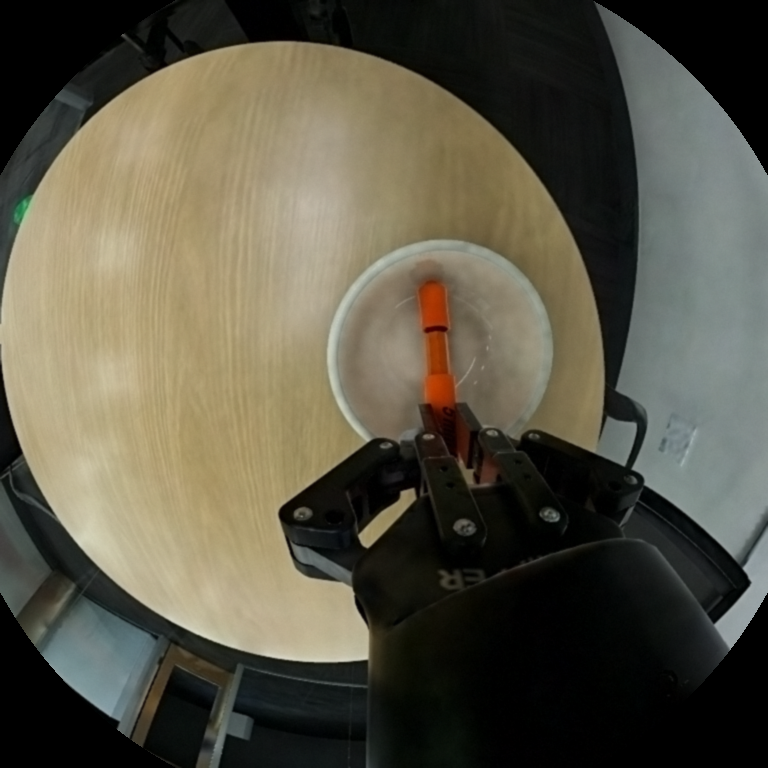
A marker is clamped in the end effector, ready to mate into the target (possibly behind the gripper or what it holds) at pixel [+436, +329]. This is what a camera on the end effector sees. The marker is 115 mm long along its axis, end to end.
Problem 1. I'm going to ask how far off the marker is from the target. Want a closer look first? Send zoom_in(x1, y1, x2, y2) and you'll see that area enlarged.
zoom_in(380, 290, 480, 390)
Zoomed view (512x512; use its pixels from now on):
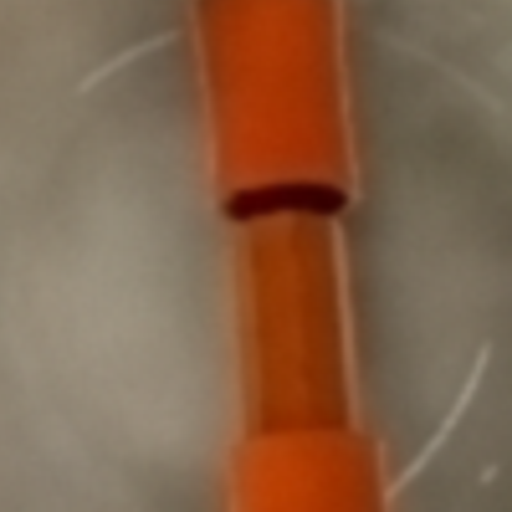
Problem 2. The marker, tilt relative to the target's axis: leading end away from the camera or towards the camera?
away
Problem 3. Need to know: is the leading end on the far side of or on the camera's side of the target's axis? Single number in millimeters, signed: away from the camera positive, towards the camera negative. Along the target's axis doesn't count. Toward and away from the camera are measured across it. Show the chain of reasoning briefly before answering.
Leading end at [287, 232], target at [287, 204]
Gap along the axis ≈ 3.4 mm
Pushed straight in, it lands at [284, 206]
Its miss has a component of 1.4 px away from the camera
Scale that way ≈ 2.68 px/mm
Offset = 1.4 / 2.68 = 0.5 mm
Answer: 0.5
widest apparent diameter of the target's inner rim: 123 px
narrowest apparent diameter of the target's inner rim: 40 px
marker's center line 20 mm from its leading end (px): [300, 391]
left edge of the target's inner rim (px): [225, 210]
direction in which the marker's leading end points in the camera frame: [-0.02, -0.97, 0.24]
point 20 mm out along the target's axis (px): [301, 365]
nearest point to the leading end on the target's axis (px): [289, 231]
